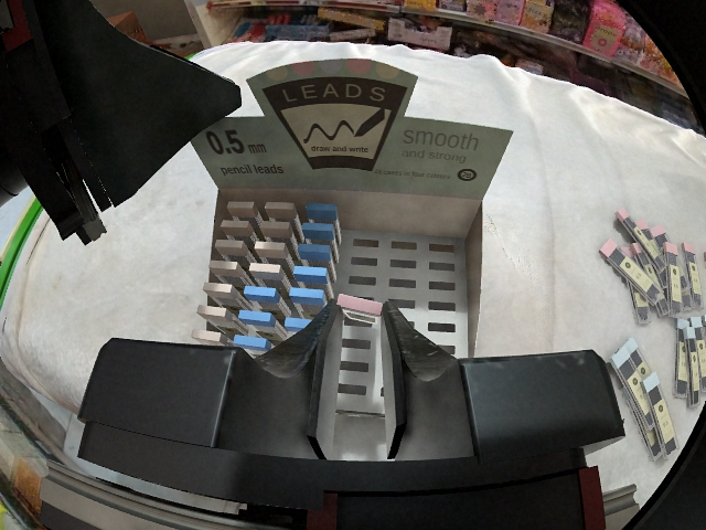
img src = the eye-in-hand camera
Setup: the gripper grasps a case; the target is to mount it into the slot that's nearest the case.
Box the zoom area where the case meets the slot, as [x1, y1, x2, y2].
[300, 240, 420, 360]
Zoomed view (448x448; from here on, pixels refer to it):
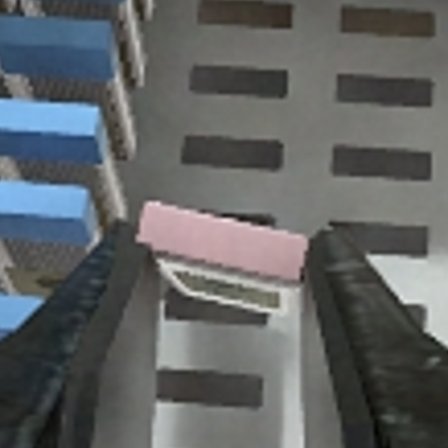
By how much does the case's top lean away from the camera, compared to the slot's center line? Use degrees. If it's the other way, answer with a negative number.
-13
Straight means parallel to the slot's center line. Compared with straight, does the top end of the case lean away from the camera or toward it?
toward
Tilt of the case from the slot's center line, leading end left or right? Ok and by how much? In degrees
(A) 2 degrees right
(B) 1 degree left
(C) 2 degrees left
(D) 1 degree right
A
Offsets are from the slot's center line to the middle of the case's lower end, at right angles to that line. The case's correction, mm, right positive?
-4.1 mm
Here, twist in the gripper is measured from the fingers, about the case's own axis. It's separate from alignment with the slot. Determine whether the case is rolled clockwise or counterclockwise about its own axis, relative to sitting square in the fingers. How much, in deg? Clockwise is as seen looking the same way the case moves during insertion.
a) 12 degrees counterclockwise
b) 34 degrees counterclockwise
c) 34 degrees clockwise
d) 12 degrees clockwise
d
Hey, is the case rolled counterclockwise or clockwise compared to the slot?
Clockwise
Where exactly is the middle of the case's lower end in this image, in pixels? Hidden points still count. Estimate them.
(240, 290)
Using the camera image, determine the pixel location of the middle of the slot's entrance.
(217, 306)
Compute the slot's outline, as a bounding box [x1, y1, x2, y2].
[162, 285, 271, 327]
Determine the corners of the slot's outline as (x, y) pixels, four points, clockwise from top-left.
(166, 285), (271, 294), (268, 327), (162, 319)
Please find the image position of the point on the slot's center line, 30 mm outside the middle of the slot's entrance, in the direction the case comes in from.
(209, 247)
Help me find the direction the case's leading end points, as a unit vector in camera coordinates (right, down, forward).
[0.06, 0.22, 0.97]
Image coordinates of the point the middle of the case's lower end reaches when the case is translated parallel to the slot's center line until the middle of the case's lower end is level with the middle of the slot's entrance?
(241, 304)
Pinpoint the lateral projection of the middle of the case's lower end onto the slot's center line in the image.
(215, 292)
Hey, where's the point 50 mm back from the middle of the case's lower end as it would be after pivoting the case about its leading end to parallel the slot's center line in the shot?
(232, 171)
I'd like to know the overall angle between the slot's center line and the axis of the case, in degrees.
13 degrees
